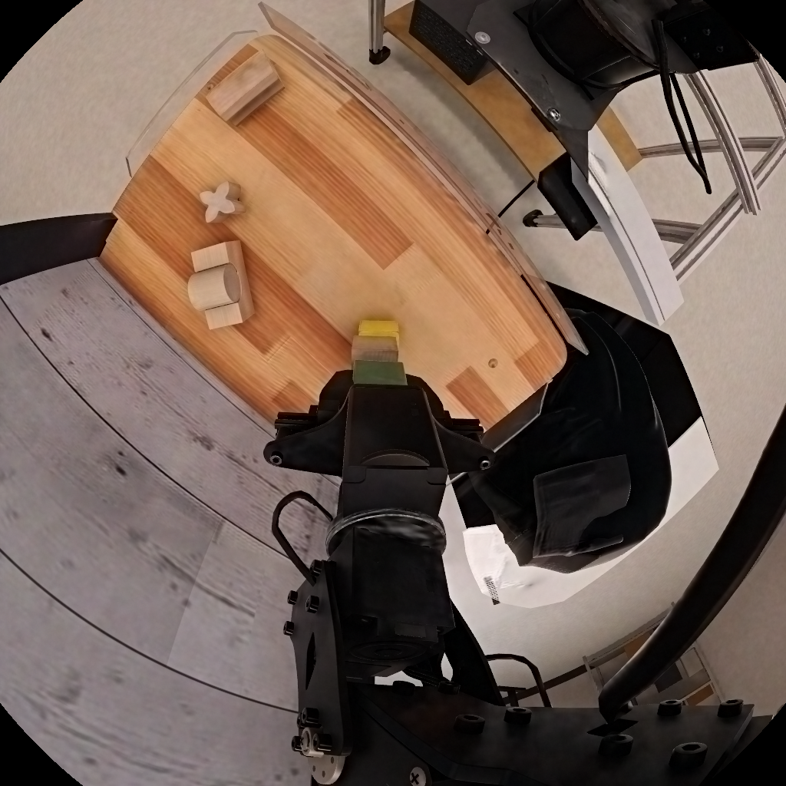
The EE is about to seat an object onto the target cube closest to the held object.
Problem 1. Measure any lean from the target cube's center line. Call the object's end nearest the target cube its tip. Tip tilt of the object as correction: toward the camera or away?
As correction, the tip should be tilted 5° away from the camera.
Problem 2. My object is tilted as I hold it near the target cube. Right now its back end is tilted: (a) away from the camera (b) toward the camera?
a
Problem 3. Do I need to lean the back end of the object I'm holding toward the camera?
Yes.
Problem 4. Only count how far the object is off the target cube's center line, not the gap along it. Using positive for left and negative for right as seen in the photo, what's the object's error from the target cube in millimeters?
-2 mm
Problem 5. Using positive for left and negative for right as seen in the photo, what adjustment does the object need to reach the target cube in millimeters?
+2 mm
